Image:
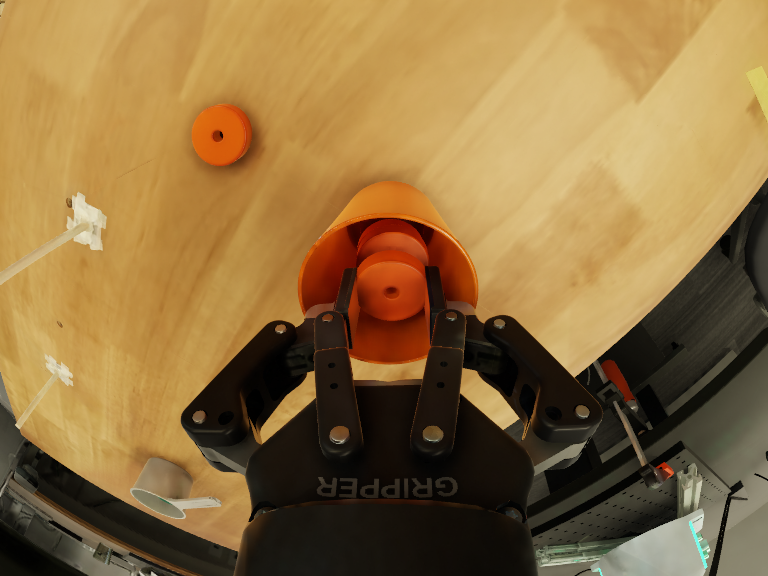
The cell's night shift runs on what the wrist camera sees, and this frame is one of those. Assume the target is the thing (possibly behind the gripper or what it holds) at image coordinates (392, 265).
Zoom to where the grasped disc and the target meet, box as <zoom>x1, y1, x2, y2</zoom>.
<zoom>300, 180, 470, 350</zoom>
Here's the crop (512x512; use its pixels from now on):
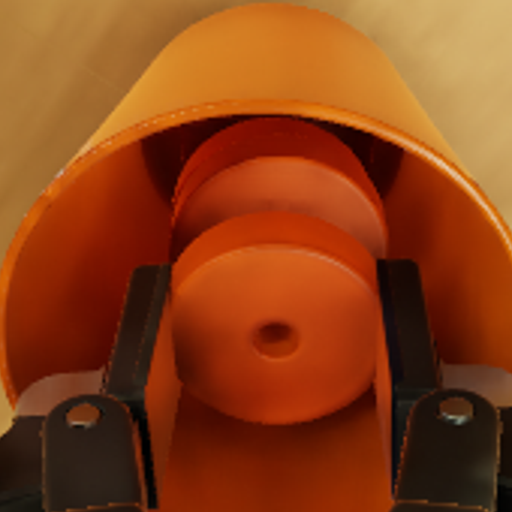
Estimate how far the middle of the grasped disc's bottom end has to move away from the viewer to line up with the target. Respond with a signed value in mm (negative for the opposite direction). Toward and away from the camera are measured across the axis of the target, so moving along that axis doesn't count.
-6.7
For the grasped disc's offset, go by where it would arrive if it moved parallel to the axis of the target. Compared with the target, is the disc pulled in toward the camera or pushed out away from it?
Pushed out
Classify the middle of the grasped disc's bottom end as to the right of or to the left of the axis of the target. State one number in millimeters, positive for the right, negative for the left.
-0.2
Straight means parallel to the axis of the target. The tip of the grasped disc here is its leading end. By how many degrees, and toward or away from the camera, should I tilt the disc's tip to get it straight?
6 degrees, away from the camera.
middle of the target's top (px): (278, 258)
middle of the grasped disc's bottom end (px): (276, 303)
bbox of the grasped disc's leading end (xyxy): [166, 209, 386, 386]
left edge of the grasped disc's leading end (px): (165, 302)
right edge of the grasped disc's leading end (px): (387, 304)
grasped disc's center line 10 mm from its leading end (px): (276, 341)
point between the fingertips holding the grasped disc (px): (276, 310)
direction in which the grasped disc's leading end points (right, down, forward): [0.02, -0.62, 0.78]
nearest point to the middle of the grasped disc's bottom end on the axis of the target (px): (278, 268)
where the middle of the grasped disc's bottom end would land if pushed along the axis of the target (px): (276, 292)
